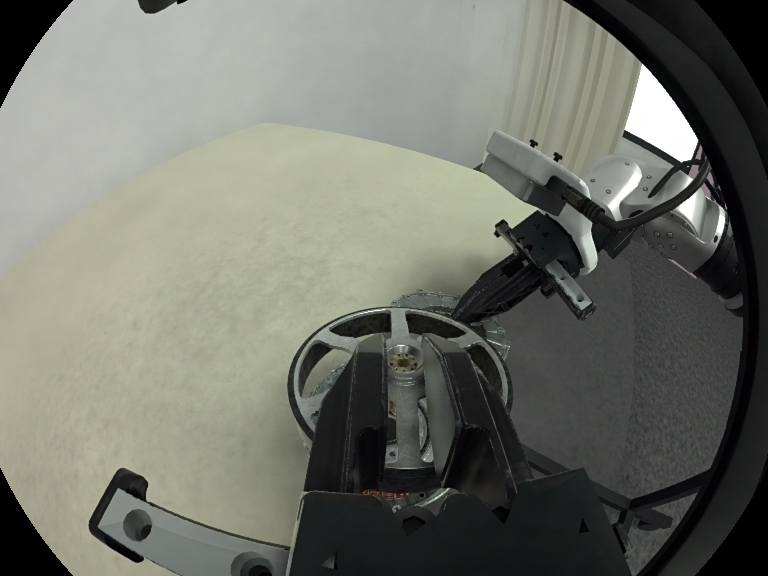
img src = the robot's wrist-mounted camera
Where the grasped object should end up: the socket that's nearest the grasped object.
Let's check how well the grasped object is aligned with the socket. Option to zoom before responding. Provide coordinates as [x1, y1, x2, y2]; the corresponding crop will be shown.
[320, 340, 460, 480]
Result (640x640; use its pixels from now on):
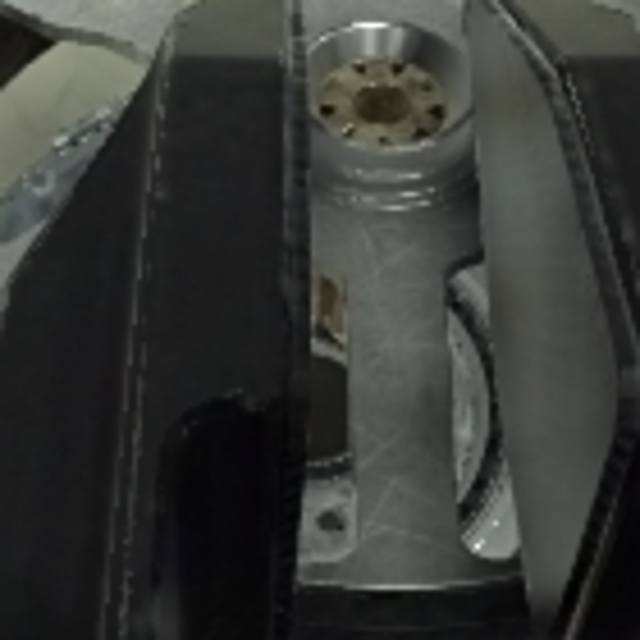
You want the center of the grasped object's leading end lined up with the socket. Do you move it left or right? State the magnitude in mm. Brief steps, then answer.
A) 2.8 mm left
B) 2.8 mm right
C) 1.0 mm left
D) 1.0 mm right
Leading end at (356, 319), socket at (310, 400)
Gap along the axis ≈ 35.0 mm
Pushed straight in, it lands at (330, 420)
Its miss has a component of 23.9 px right
Scale that way ≈ 8.46 px/mm
Offset = 23.9 / 8.46 = 2.8 mm
Answer: A
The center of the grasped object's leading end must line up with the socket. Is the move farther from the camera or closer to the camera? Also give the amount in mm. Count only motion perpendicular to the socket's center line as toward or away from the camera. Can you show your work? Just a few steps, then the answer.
Leading end at (356, 319), socket at (310, 400)
Gap along the axis ≈ 35.0 mm
Pushed straight in, it lands at (330, 420)
Its miss has a component of 15.6 px closer to the camera
Scale that way ≈ 7.8 px/mm
Offset = 15.6 / 7.8 = 2.0 mm
Answer: Farther, 2.0 mm
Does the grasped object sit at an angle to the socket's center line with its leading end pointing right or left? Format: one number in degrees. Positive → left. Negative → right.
-4
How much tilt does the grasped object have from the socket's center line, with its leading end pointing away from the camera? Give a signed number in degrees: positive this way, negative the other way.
-14
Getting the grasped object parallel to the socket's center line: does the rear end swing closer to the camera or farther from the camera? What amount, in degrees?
Closer, 14°
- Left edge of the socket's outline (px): (248, 387)
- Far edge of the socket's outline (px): (323, 344)
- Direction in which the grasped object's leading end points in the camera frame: [-0.03, 0.86, 0.51]
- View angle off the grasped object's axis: 35°
